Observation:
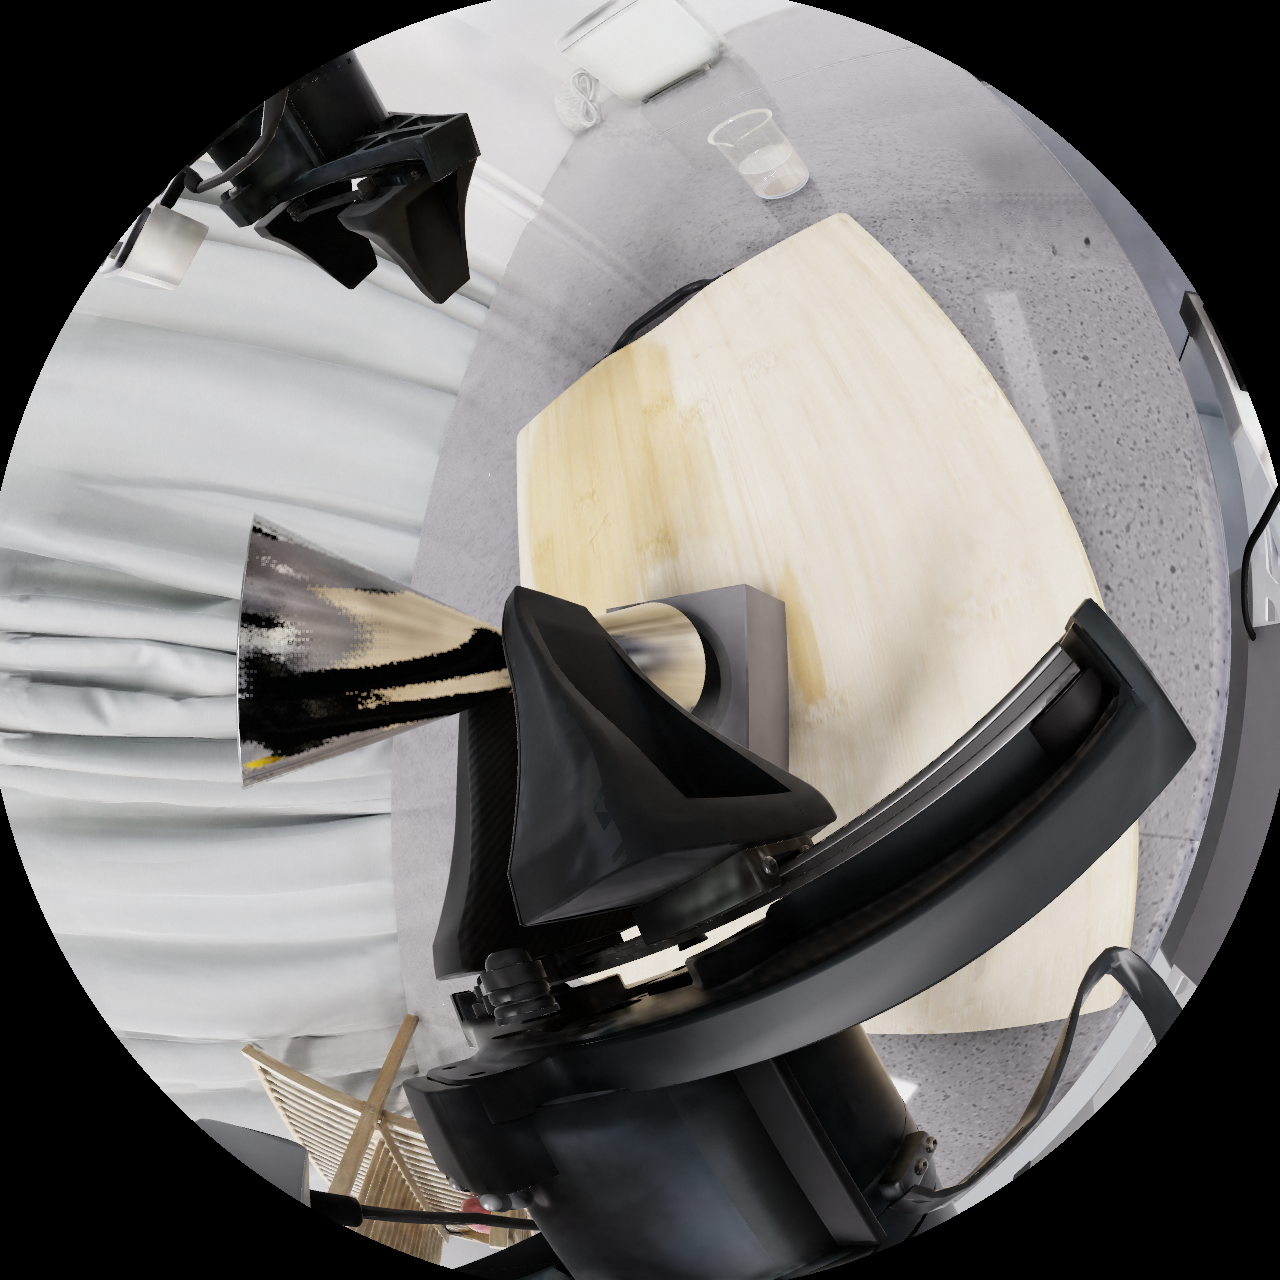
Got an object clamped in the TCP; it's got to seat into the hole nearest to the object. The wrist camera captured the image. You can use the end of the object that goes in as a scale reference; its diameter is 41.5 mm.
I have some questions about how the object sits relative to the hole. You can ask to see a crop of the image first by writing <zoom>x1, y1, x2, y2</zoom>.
<zoom>160, 310, 950, 1100</zoom>
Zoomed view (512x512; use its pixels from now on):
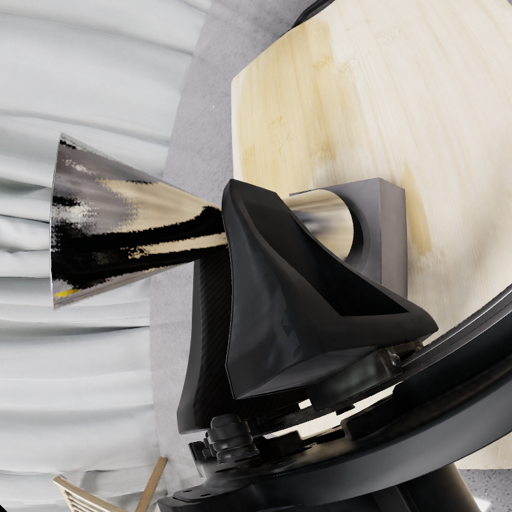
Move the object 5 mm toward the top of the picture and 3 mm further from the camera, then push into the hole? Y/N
No. That move goes the wrong way. Tilt the object's rear end 2.6° toward the top of the picture, pivoting on its leading end. Move the object 5 mm toward the bottom of the picture and 3 mm further from the camera. Then guide it straight in.
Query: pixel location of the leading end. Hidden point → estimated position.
[317, 231]
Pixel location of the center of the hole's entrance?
[328, 242]
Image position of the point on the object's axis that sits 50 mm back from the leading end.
[232, 229]
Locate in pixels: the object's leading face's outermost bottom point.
[315, 273]
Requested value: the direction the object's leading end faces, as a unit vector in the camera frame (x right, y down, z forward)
[0.63, 0.06, 0.77]
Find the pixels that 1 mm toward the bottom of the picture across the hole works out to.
1.9
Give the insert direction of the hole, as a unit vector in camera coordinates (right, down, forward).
[0.65, 0.11, 0.75]
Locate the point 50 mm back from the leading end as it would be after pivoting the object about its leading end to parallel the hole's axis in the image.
[231, 223]
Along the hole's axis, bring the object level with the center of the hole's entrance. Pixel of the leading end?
[333, 233]
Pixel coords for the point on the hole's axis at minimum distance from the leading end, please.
[312, 241]
